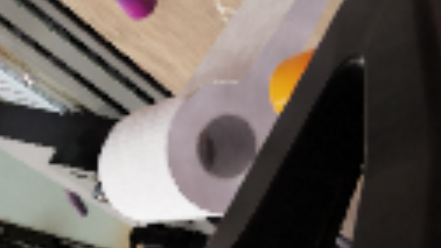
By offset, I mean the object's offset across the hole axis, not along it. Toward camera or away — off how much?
1.9 mm toward the camera.
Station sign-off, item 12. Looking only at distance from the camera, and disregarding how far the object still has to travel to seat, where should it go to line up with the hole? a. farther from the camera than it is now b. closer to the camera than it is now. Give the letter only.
a
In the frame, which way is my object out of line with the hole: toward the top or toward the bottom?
top
